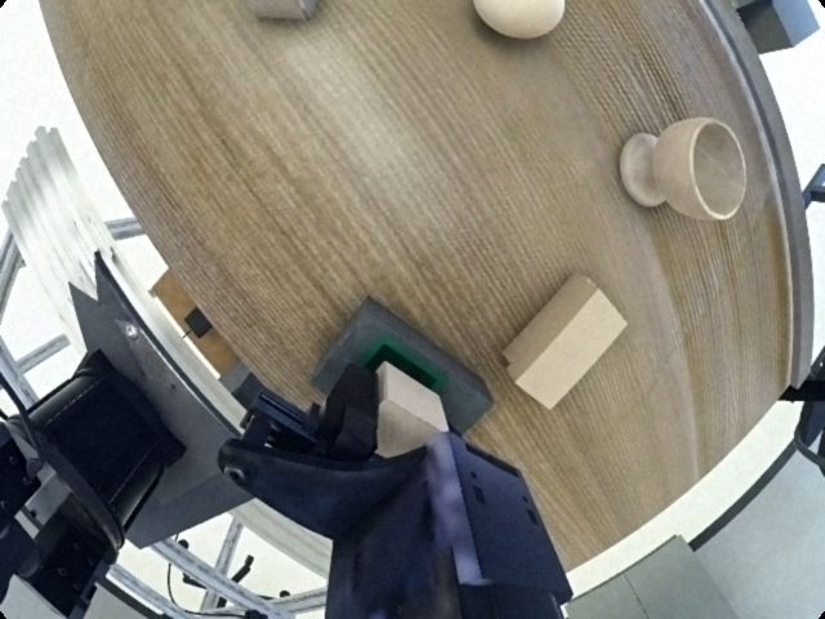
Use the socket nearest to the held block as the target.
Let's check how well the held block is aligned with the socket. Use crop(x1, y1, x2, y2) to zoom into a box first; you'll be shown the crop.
crop(290, 280, 480, 470)
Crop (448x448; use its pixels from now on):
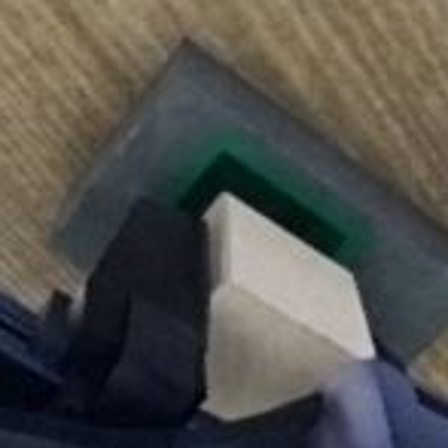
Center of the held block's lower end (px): (243, 290)
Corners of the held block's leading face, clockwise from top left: (223, 188), (355, 274), (260, 377), (131, 303)
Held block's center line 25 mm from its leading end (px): (248, 372)
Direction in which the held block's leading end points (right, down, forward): [-0.08, -0.29, 0.95]
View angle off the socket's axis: 30°
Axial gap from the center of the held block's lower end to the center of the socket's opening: 12 mm
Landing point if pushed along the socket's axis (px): (241, 256)
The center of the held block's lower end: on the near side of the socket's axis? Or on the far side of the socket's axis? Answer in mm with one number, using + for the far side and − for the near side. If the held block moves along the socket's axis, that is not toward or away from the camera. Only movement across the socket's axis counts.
2
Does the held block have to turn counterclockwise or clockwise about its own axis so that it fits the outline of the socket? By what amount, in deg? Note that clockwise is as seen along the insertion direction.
Clockwise, 1°
